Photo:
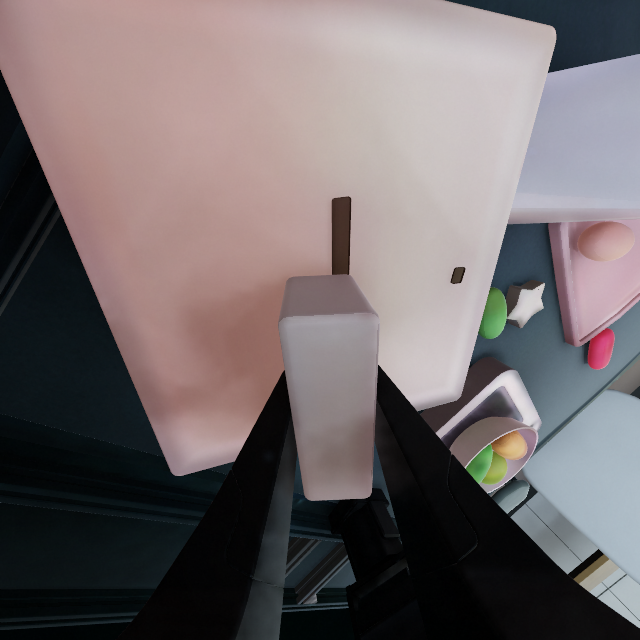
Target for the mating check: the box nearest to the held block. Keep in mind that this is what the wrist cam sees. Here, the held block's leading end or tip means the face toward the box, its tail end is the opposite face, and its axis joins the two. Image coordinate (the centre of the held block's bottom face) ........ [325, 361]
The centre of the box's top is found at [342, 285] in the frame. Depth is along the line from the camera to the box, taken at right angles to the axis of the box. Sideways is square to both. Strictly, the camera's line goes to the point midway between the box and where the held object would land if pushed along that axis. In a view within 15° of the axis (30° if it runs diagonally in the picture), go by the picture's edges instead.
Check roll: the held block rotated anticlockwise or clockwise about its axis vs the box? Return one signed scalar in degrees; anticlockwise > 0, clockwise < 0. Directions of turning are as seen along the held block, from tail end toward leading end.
2
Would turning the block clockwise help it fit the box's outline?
Yes.
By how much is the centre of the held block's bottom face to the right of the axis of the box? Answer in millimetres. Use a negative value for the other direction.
-23.8
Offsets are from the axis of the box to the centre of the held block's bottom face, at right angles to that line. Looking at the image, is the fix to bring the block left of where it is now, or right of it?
The fix is to bring it right.
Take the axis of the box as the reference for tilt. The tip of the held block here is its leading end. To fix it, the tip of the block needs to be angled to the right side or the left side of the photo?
It needs to be angled to the left side.
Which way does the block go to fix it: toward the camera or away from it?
Toward the camera, 19.3 mm.
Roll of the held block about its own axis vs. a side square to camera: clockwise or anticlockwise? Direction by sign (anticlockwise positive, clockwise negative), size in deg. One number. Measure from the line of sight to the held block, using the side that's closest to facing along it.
-2
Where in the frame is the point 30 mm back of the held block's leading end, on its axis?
[330, 422]
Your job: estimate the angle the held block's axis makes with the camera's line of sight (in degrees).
36 degrees
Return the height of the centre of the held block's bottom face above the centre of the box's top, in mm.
3.8 mm
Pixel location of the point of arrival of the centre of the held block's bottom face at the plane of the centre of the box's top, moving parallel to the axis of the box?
[322, 356]
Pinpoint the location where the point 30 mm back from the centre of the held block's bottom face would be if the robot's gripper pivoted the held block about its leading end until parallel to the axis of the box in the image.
[357, 416]
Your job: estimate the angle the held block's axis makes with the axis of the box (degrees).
15 degrees
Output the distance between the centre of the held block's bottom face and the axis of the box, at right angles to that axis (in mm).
30.7 mm
